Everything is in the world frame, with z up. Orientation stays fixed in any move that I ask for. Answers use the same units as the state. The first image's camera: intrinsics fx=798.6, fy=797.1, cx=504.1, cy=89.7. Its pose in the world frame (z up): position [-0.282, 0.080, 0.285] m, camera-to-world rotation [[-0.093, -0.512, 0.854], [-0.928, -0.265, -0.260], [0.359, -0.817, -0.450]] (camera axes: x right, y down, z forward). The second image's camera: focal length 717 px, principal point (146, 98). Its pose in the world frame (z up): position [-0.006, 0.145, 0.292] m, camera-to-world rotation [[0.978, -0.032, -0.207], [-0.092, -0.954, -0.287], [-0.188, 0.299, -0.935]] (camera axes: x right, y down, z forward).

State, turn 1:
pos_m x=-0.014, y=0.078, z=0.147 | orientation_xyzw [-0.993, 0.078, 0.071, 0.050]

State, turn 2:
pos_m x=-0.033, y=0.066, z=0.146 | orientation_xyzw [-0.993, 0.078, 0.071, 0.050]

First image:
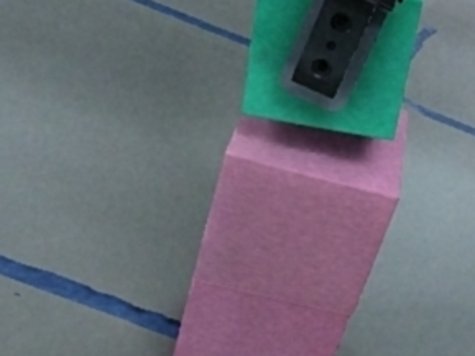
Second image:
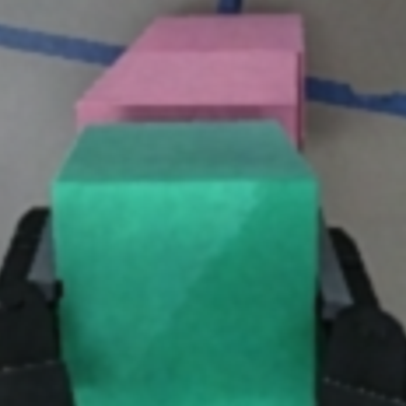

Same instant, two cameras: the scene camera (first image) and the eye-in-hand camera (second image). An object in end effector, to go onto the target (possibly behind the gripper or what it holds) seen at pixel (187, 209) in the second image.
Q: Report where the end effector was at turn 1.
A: x=-0.014, y=0.078, z=0.147
